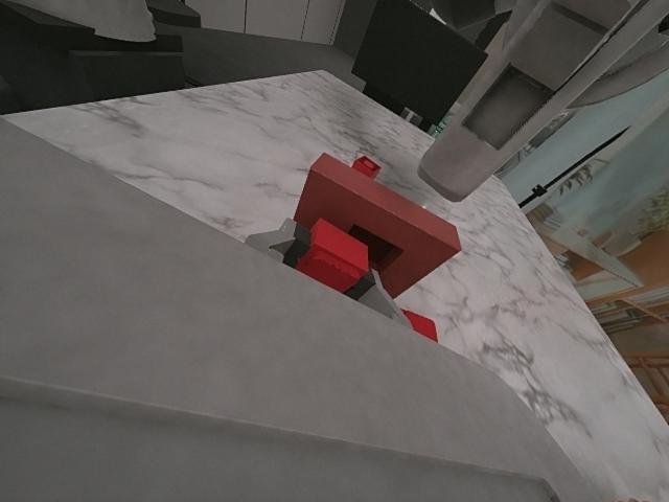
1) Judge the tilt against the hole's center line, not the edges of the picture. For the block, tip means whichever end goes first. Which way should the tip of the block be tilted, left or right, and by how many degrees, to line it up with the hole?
Right, 10 degrees

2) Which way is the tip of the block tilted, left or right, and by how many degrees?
Left, 10 degrees

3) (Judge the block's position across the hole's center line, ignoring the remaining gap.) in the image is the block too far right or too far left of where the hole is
too far left

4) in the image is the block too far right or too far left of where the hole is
too far left

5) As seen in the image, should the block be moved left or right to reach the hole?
Right

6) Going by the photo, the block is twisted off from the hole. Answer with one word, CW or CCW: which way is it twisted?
CW

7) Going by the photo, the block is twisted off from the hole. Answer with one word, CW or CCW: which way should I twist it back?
CCW

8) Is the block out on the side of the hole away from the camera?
No
